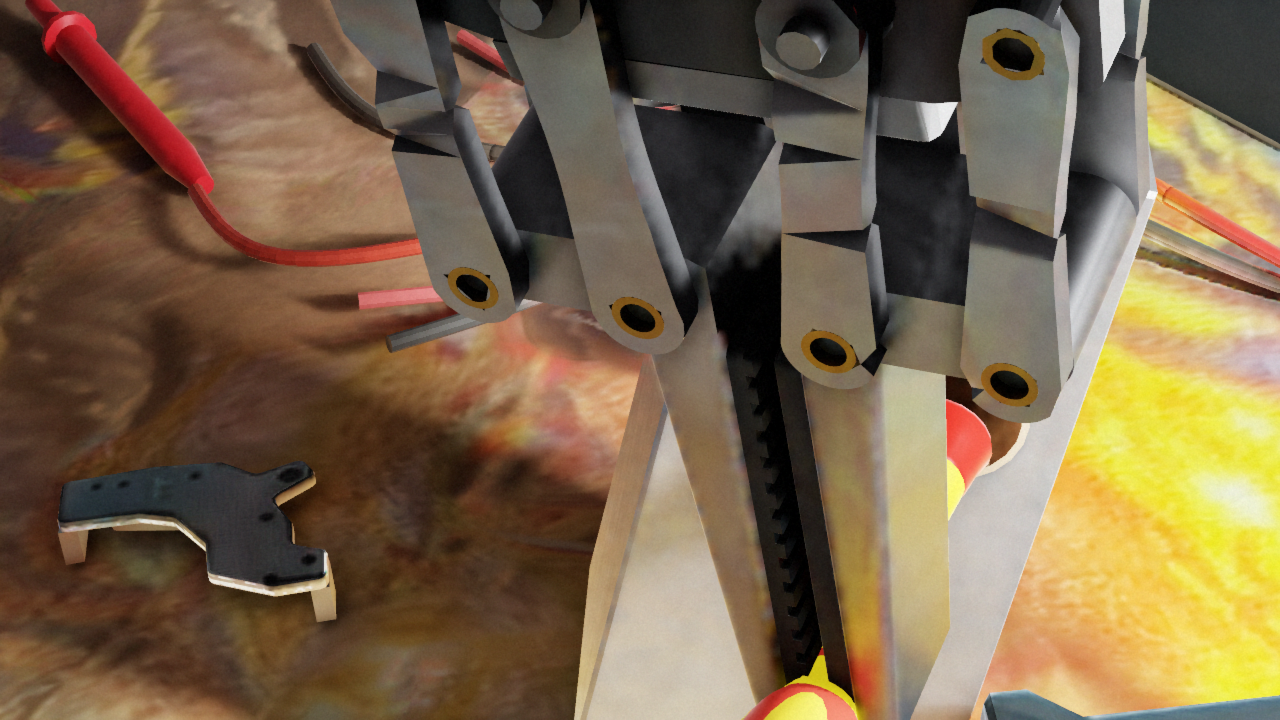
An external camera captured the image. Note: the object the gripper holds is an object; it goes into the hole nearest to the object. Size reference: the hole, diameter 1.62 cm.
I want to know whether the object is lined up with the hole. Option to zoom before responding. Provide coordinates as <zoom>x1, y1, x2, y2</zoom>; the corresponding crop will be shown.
<zoom>810, 240, 1120, 550</zoom>
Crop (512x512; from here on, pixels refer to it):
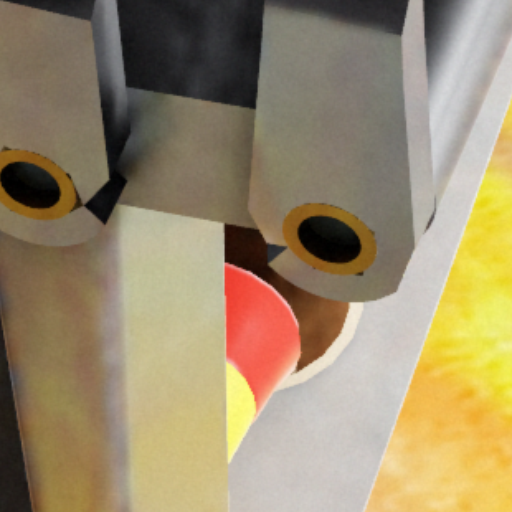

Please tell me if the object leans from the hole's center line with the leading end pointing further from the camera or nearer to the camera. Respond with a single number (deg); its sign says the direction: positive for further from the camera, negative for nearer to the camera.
-11

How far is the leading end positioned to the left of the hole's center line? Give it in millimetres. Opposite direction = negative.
1.7

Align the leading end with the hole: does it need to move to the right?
yes

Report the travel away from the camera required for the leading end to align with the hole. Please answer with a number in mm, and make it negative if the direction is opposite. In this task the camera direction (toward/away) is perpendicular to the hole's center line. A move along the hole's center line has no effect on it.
3.5

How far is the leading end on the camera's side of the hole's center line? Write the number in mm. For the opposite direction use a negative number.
3.5
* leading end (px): (225, 310)
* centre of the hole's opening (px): (246, 300)
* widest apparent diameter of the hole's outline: 207 px
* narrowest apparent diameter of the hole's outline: 169 px
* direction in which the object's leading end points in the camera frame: [0.38, -0.67, 0.63]
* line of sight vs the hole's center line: 34 deg
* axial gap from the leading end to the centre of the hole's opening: 6.4 mm
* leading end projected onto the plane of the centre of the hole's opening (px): (222, 264)
